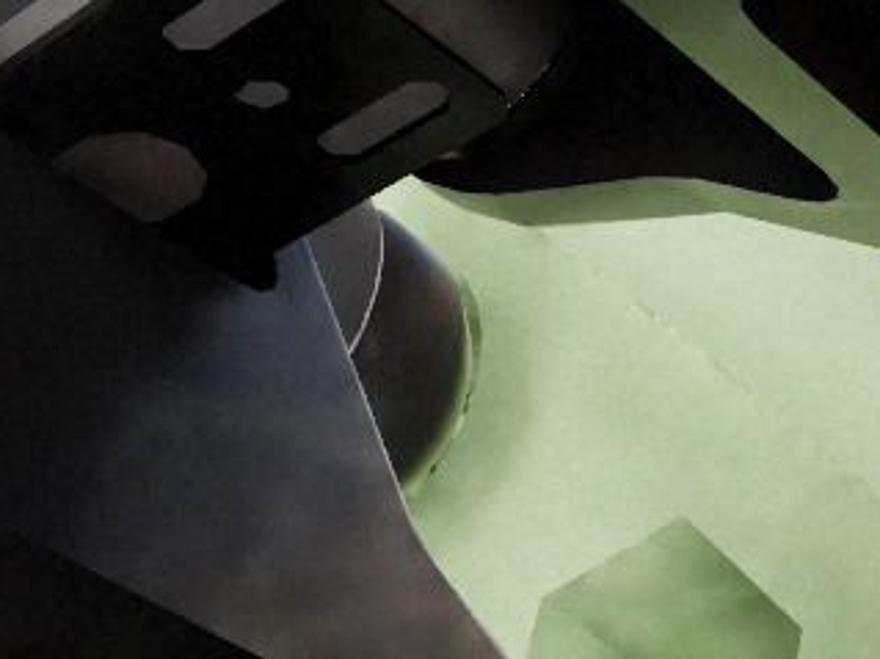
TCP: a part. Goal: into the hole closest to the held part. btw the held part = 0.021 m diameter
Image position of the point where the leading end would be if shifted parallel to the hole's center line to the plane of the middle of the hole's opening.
[423, 431]
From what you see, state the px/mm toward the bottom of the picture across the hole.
13.9
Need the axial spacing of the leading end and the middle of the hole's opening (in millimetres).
2
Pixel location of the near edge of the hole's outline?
[447, 452]
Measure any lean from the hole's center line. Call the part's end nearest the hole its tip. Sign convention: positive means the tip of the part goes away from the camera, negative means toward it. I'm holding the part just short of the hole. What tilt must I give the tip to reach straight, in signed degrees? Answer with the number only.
3
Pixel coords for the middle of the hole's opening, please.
[368, 392]
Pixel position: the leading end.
[404, 416]
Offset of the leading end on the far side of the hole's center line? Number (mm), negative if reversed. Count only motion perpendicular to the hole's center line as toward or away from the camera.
-8
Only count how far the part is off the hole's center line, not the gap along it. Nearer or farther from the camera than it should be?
nearer
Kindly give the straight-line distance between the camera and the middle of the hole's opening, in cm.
14.7 cm
